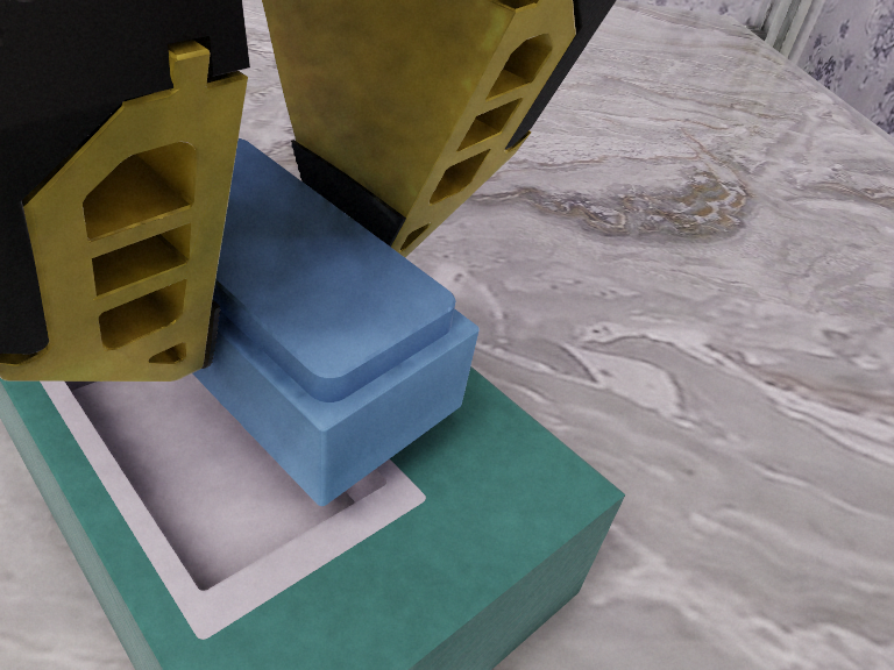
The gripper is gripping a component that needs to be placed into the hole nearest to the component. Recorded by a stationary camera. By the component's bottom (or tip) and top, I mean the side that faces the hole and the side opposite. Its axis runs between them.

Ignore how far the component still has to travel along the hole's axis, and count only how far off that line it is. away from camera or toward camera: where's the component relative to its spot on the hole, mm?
away from camera, 2.8 mm

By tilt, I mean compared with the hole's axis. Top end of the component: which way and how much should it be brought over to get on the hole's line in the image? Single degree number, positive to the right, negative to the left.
2°

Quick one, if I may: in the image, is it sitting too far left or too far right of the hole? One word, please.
right

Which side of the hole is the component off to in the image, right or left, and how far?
Right, 13.9 mm

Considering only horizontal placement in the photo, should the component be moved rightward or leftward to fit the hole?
It should be moved leftward.

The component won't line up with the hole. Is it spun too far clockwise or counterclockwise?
It's spun 5° too far counterclockwise.

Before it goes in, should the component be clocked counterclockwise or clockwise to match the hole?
clockwise

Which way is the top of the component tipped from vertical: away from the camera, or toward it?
toward

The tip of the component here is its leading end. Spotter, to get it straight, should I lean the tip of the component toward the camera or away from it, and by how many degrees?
Toward the camera, 5°
